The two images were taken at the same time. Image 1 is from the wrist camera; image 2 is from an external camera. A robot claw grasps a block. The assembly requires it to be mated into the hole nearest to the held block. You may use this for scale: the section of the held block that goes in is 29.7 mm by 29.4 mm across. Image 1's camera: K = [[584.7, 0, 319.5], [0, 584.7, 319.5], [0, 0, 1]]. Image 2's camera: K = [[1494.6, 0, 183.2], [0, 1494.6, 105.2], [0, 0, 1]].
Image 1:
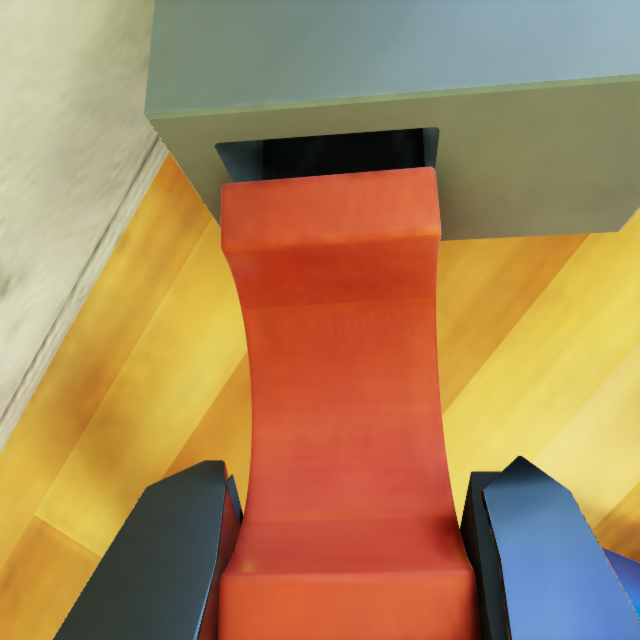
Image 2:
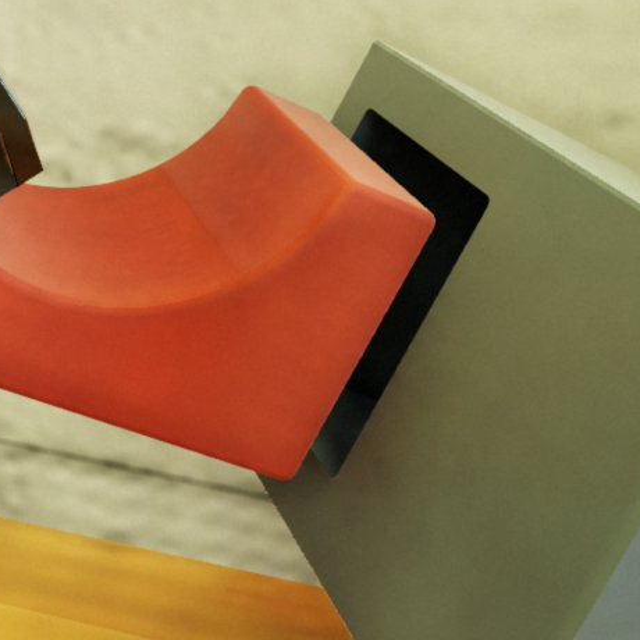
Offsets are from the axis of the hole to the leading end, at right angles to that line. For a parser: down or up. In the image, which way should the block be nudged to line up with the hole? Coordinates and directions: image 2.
up
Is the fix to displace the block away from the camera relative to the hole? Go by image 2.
No
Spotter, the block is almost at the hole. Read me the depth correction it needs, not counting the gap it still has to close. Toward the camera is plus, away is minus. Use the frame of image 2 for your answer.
+1.0 mm
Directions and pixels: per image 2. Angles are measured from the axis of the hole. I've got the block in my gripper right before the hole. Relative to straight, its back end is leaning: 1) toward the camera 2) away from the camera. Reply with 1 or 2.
1
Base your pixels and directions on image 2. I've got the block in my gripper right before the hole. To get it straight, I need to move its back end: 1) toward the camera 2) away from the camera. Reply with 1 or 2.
2
